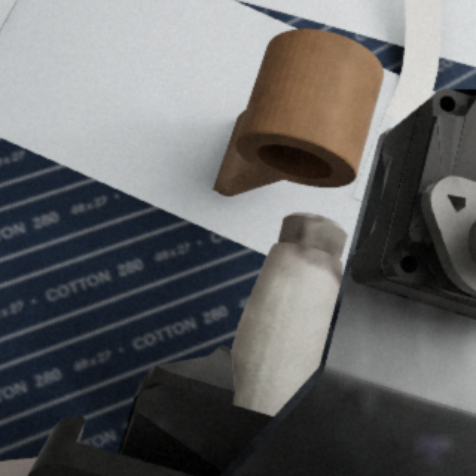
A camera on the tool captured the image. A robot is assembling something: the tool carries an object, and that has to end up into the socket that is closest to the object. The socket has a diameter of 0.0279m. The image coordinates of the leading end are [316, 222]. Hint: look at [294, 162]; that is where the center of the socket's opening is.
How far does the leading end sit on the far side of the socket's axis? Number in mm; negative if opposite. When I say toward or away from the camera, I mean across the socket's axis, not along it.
-1.9
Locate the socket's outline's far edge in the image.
[291, 175]
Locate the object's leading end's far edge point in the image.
[313, 230]
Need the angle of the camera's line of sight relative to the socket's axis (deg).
70
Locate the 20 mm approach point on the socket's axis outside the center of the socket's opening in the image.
[278, 214]
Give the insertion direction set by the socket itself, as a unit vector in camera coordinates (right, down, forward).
[0.30, -0.92, 0.24]
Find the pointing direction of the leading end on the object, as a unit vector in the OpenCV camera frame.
[0.29, -0.92, 0.27]
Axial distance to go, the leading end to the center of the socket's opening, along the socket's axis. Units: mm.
19.3 mm
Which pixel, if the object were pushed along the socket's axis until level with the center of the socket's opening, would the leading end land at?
[331, 171]
